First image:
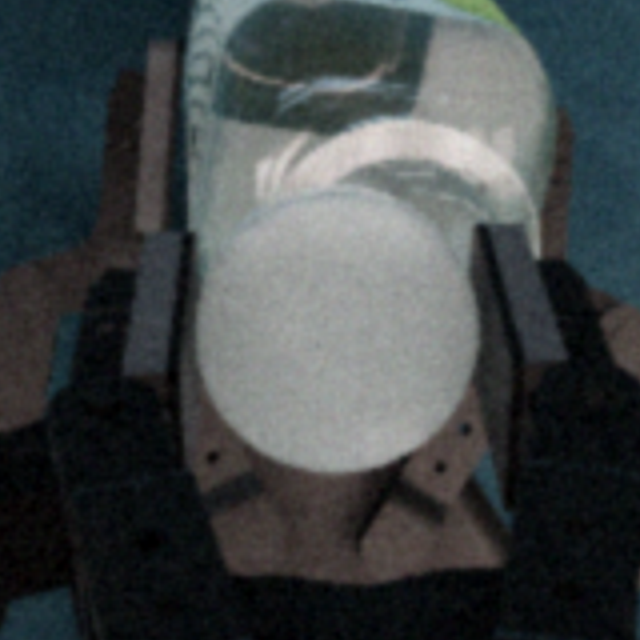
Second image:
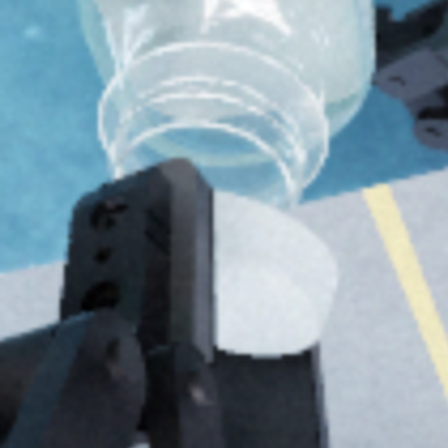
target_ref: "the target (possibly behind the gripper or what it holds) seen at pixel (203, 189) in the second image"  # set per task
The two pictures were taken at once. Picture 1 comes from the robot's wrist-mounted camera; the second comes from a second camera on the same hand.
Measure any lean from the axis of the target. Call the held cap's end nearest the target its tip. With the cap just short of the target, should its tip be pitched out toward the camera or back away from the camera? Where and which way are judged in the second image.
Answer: Back away from the camera

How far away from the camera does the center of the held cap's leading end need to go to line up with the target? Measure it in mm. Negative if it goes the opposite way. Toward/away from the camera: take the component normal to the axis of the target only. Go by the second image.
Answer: -9.5

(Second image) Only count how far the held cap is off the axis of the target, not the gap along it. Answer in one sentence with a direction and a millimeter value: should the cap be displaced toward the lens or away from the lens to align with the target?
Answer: It should be displaced 9.5 mm toward the lens.

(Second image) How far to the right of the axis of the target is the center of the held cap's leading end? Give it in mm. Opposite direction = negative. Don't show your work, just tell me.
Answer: 7.2

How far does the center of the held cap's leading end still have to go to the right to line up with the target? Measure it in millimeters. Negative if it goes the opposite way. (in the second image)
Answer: -7.2

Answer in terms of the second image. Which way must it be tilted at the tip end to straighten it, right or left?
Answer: left

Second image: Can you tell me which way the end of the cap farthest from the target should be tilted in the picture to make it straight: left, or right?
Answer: Right
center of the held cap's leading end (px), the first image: (335, 320)
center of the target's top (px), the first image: (412, 293)
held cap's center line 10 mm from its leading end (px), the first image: (337, 333)
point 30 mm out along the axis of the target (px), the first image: (445, 389)
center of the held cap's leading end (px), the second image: (234, 252)
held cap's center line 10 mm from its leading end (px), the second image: (217, 298)
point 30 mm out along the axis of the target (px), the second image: (180, 328)
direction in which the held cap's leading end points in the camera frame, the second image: [0.32, -0.78, 0.54]
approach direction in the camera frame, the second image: [0.12, -0.71, 0.69]
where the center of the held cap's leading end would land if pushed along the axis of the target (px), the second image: (237, 228)
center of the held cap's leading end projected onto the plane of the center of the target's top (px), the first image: (331, 303)

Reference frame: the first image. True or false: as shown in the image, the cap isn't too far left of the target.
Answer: False

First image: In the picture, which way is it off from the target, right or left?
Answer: left
